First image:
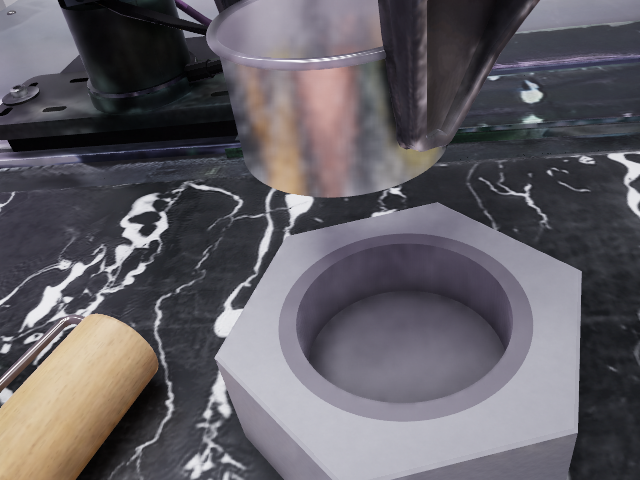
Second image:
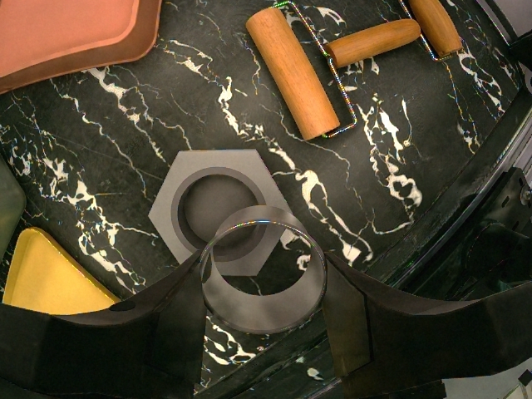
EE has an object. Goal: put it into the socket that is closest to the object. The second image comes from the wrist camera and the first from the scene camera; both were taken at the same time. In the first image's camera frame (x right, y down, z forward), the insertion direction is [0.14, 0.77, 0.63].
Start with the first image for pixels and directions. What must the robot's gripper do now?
Shift the object 1.04 cm to the right and 3.04 cm toward the viewer. Then guide it straight in.
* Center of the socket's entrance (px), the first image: (401, 312)
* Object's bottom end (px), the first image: (344, 138)
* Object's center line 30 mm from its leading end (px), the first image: (332, 30)
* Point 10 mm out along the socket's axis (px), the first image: (399, 286)
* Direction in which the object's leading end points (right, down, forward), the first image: [0.12, 0.77, 0.62]
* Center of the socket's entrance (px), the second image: (218, 216)
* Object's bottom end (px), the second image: (261, 253)
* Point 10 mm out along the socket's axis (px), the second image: (216, 220)
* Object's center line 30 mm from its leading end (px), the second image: (262, 278)
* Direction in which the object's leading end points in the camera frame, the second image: [-0.03, -0.21, 0.98]
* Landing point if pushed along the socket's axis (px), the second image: (260, 232)
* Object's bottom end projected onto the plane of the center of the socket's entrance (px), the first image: (358, 246)
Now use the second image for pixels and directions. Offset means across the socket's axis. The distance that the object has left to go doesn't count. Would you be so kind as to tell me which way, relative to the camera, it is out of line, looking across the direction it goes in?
Away from the camera
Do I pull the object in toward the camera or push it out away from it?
Pull it in toward the camera, 4.8 mm.
